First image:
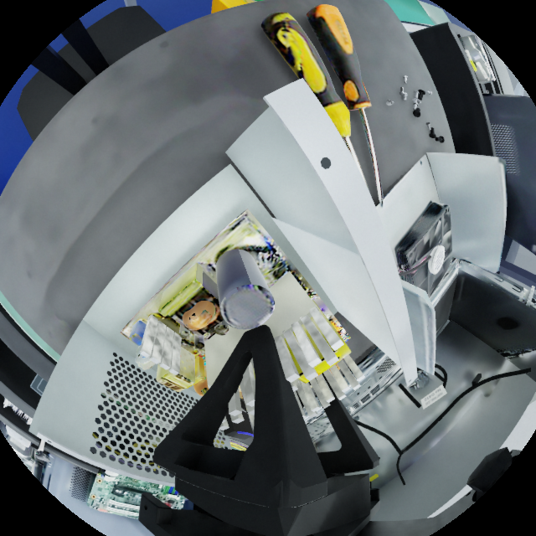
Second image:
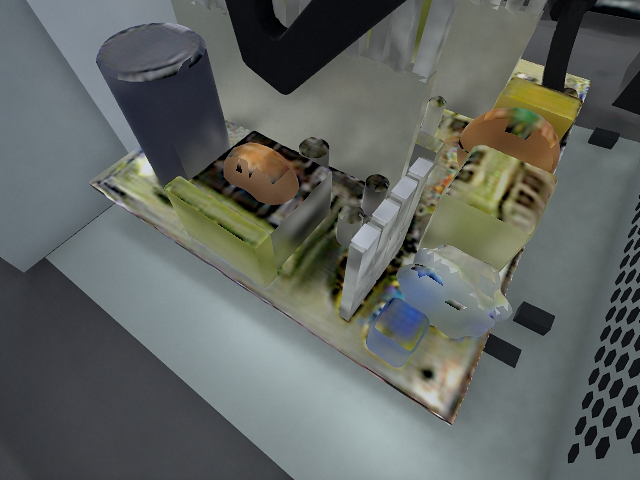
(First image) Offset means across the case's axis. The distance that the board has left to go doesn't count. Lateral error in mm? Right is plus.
16 mm
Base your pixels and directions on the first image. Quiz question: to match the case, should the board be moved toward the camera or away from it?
Toward it
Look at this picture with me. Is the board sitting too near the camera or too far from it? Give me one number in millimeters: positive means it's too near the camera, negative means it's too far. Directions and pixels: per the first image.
-17 mm
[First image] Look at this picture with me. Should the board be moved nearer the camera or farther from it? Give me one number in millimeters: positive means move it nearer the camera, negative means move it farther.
+17 mm
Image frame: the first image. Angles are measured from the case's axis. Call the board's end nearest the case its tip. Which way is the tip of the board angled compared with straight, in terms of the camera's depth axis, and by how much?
Toward the camera, 4°
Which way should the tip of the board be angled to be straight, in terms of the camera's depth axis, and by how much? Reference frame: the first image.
Away from the camera, 4°
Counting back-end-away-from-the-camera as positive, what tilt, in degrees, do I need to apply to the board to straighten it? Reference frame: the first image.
-4 degrees
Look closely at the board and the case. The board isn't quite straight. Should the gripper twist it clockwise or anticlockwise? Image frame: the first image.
clockwise
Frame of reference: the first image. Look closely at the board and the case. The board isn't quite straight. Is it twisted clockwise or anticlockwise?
anticlockwise
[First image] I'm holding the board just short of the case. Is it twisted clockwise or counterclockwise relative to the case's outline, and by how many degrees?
Counterclockwise, 2 degrees.
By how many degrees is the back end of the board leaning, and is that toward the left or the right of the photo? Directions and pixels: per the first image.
5°, toward the left.
